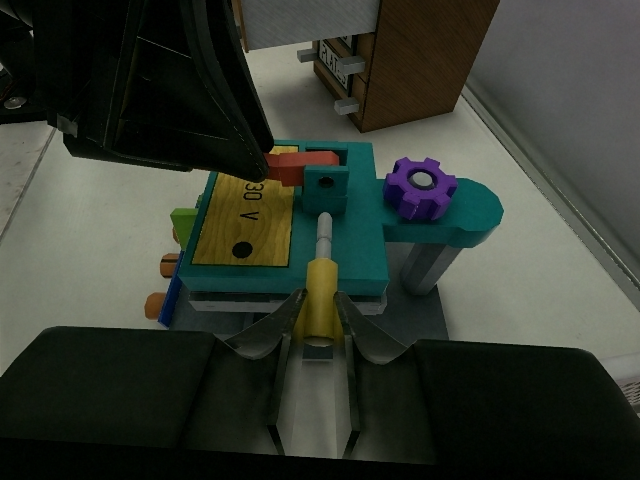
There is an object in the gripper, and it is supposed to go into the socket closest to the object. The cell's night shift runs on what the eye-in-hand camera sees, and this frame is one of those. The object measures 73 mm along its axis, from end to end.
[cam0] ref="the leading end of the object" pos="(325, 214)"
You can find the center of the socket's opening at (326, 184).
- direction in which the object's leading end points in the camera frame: [0.05, -0.82, 0.58]
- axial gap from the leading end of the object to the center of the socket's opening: 26.5 mm
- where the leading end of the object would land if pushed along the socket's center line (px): (326, 181)
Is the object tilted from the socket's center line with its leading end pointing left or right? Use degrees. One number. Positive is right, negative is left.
1
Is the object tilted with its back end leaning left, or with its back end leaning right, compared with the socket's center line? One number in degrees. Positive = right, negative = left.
-1
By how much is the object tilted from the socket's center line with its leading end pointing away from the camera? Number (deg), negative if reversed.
1
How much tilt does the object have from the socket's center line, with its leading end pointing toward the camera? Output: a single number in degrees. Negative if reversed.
-1
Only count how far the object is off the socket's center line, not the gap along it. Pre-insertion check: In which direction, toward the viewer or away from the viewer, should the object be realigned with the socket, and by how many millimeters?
Away from the viewer, 2.1 mm
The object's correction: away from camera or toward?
Away from the camera.
